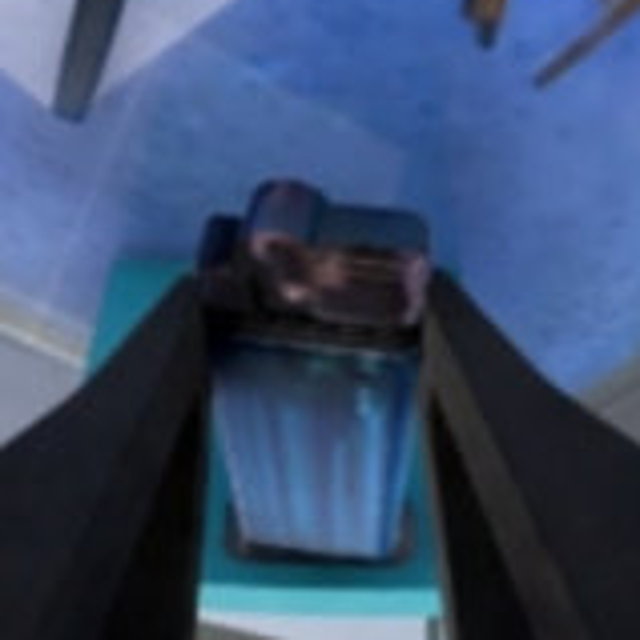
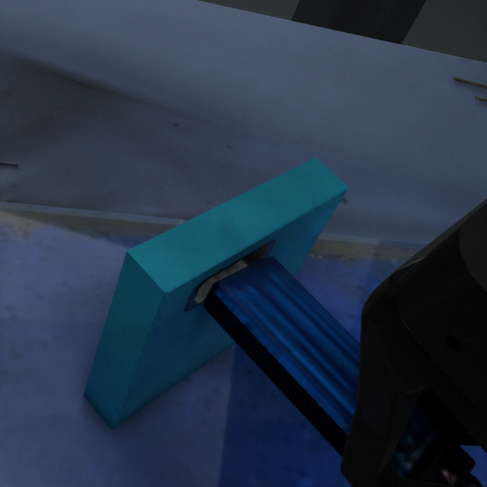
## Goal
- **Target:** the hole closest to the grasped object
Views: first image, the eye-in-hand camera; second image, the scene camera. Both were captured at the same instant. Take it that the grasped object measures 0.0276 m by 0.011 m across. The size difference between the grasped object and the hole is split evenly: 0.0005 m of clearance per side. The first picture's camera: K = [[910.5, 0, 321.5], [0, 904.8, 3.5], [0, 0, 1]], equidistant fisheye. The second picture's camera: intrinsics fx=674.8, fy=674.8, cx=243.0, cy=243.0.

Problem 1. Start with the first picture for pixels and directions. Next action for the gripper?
Turn the grasped object 6.9° counterclockwise, as seen from its tail end. Then guide it straight in.

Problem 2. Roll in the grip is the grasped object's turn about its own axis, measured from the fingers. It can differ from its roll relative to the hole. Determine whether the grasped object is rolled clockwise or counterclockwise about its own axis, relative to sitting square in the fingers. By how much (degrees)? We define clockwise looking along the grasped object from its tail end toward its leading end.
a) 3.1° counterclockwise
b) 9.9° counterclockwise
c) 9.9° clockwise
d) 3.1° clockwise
c
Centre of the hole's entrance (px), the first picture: (320, 530)
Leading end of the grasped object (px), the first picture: (318, 529)
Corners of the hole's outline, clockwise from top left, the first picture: (243, 499), (399, 503), (400, 560), (238, 555)
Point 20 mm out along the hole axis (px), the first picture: (318, 483)
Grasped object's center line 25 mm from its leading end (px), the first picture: (317, 469)
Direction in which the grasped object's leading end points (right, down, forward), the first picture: [0.01, 0.83, 0.55]
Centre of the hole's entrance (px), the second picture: (231, 274)
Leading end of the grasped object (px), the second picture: (235, 276)
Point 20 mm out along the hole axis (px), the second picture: (279, 324)
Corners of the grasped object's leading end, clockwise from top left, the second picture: (210, 281), (271, 250), (257, 273), (197, 304)
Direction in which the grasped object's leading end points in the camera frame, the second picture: [-0.67, -0.67, 0.32]
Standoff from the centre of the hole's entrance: 1.3 mm
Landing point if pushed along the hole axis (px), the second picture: (232, 273)
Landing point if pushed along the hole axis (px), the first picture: (318, 531)

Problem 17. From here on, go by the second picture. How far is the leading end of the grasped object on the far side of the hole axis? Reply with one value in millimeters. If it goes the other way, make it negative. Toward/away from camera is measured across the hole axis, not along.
-0.1
